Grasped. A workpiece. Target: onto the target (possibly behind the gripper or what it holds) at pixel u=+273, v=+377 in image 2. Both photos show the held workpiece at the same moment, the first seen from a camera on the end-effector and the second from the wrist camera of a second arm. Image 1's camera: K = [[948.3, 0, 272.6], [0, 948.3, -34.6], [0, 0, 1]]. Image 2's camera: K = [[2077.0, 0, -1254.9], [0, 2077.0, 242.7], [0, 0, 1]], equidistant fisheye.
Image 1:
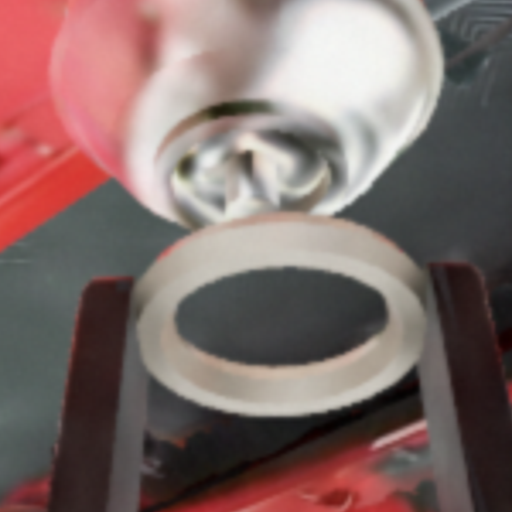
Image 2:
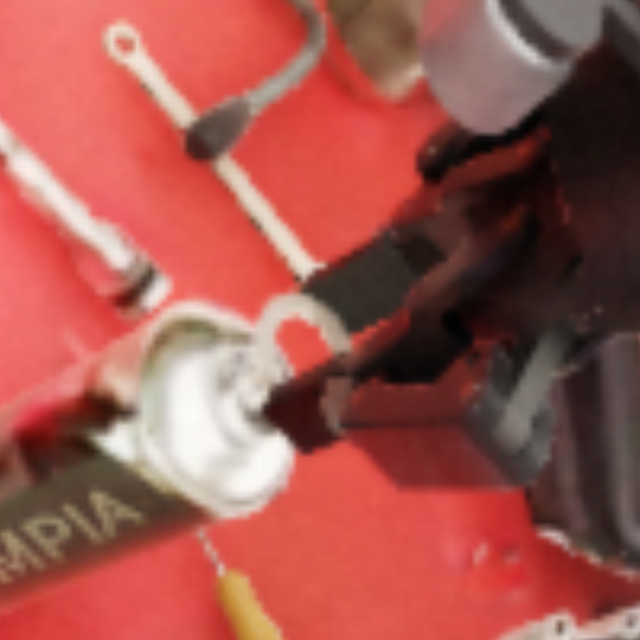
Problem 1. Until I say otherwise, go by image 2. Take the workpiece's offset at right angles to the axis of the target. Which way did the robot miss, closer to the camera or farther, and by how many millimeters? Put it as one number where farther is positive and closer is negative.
-3.3 mm
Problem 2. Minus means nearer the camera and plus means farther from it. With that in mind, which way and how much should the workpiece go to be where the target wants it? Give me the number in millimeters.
+3.3 mm
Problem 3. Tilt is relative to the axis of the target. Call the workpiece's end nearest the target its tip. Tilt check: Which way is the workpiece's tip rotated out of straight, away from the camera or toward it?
The tip is rotated 1.7° toward the camera.
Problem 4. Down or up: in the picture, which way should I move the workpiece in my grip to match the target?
up
